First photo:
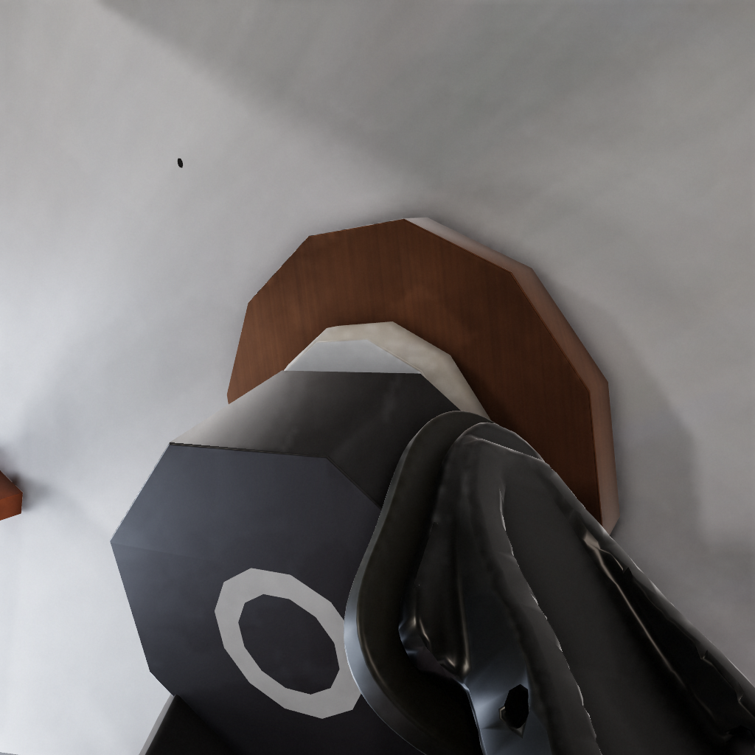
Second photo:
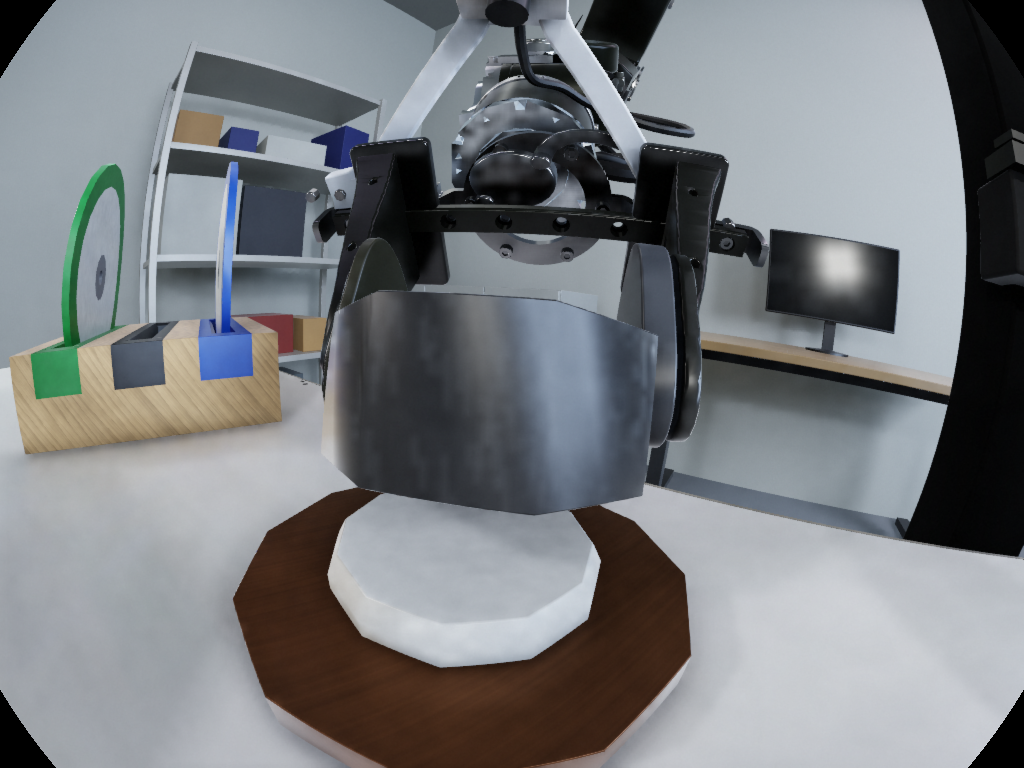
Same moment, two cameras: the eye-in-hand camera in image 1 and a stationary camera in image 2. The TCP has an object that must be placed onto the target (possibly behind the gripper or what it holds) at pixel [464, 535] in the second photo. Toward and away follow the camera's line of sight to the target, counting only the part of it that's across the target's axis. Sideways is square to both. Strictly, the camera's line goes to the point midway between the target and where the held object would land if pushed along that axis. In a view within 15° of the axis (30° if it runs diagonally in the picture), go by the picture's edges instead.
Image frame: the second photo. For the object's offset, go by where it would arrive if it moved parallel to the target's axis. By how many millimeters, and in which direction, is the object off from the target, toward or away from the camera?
13 mm away from the camera
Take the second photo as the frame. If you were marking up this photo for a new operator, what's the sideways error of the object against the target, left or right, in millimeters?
Right, 3 mm
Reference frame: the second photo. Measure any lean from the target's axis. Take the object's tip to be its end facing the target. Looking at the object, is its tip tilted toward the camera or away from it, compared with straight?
toward
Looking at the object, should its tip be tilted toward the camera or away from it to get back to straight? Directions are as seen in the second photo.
away
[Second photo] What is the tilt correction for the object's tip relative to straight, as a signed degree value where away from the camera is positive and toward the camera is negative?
+13°
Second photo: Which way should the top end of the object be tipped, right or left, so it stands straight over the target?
It should be tipped left.
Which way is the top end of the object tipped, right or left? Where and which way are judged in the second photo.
It's tipped right.
